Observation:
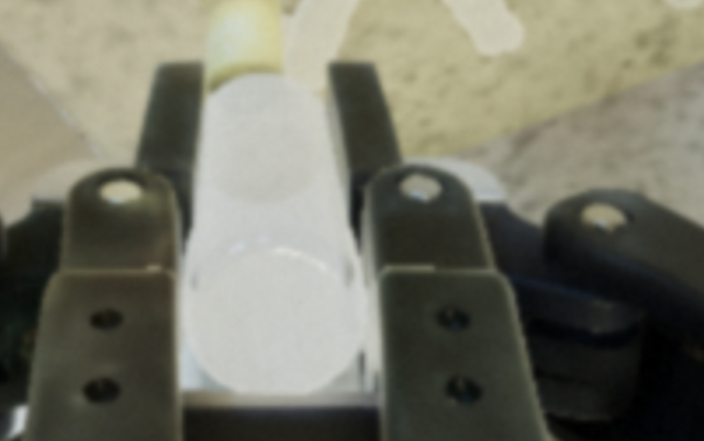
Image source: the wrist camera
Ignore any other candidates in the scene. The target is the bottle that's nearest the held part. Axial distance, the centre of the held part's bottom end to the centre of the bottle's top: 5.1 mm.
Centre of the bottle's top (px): (246, 90)
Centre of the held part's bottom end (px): (262, 139)
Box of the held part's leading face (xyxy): [192, 73, 331, 203]
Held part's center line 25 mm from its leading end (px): (266, 205)
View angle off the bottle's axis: 42°
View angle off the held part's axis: 20°
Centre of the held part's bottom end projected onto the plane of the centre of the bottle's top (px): (261, 115)
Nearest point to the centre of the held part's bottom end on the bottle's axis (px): (246, 113)
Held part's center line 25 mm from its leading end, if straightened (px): (265, 270)
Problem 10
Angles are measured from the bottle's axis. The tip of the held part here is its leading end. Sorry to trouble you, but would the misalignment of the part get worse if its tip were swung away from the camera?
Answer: Yes
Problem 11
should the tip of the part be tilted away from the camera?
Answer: no
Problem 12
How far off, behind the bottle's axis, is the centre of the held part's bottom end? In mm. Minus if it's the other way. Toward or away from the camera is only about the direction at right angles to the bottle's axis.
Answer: 5.4
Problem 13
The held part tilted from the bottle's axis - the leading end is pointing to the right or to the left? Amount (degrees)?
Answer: Left, 1°
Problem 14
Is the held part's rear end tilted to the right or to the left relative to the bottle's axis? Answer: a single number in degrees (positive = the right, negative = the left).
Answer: 1
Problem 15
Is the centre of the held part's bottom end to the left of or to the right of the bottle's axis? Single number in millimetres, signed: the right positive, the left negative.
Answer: 2.3
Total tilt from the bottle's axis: 25°
